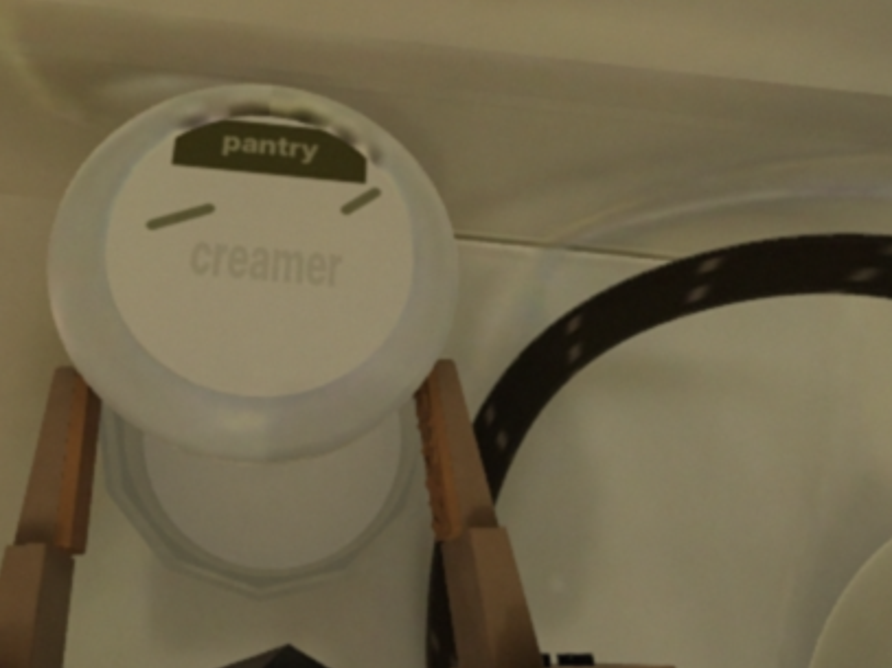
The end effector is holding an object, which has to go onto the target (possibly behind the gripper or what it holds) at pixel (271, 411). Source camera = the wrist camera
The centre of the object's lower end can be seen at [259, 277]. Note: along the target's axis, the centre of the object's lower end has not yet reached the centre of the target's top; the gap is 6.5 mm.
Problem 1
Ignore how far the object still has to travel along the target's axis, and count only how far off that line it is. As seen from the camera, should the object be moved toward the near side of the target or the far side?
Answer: near
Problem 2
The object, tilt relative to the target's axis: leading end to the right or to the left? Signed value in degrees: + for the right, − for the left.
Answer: 0
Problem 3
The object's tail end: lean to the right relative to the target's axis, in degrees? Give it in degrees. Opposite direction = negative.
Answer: 0
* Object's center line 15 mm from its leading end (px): [260, 252]
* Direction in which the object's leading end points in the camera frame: [-0.06, 0.30, 0.95]
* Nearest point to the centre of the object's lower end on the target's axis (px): [272, 406]
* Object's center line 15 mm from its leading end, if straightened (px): [260, 251]
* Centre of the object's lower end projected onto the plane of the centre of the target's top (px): [258, 286]
